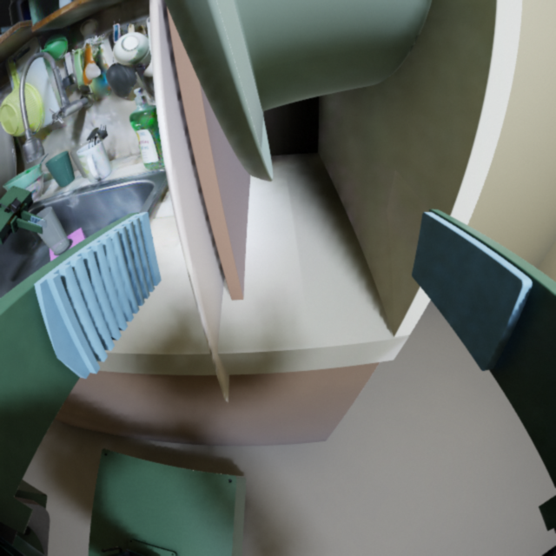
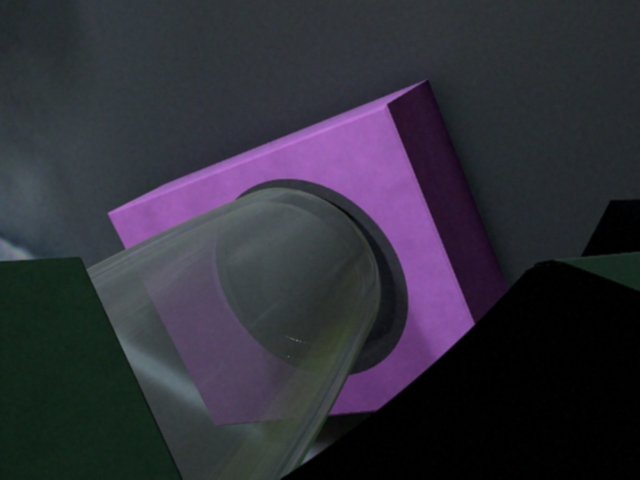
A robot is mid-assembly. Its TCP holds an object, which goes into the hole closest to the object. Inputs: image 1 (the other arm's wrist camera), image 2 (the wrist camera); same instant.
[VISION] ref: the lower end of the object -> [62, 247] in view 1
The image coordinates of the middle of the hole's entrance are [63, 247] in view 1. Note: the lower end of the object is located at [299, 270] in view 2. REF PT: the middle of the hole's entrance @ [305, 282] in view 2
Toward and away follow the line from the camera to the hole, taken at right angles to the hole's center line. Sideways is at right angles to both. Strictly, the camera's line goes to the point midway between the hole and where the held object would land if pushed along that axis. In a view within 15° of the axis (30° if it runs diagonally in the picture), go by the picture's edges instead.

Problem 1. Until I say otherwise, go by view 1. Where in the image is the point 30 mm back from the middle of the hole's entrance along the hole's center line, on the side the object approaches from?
[58, 238]
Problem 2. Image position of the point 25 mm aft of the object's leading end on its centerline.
[57, 240]
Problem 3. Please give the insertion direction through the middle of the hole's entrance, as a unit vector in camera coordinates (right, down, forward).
[0.05, 0.67, 0.74]
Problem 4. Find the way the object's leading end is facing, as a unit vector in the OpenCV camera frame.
[0.08, 0.66, 0.75]
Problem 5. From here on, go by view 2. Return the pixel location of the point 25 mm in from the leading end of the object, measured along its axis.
[257, 310]
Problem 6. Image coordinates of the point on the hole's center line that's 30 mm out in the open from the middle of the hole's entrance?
[252, 331]
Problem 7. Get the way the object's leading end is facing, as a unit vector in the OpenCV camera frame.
[0.43, -0.39, 0.81]
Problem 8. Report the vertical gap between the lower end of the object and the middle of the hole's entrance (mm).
3.4
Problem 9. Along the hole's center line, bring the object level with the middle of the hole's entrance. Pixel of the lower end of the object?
[304, 265]
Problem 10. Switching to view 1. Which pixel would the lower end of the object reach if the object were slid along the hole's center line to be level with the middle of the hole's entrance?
[62, 248]
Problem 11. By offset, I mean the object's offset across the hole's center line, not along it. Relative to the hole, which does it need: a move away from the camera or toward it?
away
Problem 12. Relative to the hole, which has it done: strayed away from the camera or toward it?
toward
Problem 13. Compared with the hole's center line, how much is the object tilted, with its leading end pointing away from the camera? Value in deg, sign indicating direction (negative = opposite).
-1
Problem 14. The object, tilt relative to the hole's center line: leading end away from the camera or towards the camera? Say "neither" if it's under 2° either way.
neither
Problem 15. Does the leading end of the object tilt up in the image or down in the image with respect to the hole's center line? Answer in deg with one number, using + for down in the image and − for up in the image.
-2
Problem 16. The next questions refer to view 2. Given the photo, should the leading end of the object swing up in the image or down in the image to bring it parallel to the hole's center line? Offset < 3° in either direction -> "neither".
neither
